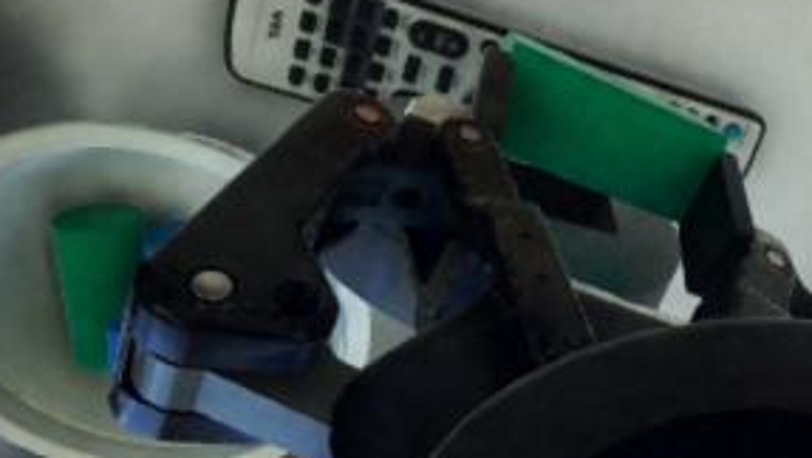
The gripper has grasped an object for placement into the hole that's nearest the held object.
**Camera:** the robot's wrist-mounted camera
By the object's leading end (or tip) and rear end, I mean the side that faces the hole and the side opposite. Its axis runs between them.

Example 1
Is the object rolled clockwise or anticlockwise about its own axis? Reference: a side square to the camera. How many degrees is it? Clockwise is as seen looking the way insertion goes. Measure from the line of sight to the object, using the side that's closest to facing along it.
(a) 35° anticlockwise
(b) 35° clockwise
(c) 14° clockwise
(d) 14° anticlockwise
d
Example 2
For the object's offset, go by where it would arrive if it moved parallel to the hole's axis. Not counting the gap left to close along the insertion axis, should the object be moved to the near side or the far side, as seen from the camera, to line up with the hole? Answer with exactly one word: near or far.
far
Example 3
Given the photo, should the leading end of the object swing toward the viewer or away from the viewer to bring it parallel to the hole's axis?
away
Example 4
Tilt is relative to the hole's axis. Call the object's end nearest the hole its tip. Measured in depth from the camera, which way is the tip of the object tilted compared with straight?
Toward the camera
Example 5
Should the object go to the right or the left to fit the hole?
It should go to the left.
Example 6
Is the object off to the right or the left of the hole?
It's off to the right.
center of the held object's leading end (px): (575, 173)
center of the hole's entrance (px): (510, 181)
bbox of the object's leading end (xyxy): [470, 119, 684, 228]
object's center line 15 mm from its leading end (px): (599, 123)
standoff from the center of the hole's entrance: 13 mm
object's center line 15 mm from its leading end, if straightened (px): (595, 124)
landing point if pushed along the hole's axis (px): (559, 214)
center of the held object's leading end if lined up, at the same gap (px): (525, 140)
